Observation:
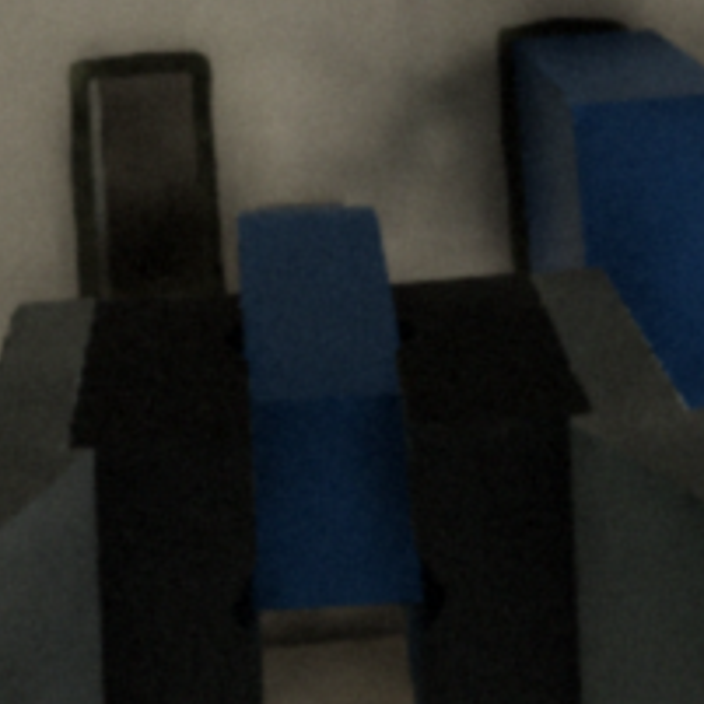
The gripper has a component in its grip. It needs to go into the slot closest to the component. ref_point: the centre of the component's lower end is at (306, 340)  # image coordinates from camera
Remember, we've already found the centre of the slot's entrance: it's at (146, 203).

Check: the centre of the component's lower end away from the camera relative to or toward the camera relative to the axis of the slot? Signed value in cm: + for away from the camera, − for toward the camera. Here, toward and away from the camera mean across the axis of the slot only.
+0.63
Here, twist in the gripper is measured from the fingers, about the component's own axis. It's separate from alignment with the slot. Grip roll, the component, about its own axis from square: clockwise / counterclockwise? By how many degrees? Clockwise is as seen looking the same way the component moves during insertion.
Clockwise, 0.2°
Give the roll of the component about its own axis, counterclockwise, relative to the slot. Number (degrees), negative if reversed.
-1.5
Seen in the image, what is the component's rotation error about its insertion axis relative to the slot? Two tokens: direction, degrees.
clockwise 1.5
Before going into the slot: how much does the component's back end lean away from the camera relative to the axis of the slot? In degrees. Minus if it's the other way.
-8.9
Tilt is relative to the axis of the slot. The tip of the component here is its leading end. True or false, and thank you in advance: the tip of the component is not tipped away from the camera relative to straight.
False
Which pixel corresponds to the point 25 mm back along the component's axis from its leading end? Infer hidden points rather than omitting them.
(331, 487)
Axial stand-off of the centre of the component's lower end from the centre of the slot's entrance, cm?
0.98 cm
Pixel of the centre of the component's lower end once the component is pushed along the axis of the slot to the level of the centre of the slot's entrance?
(298, 281)
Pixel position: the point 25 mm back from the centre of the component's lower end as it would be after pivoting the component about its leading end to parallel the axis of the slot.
(338, 566)
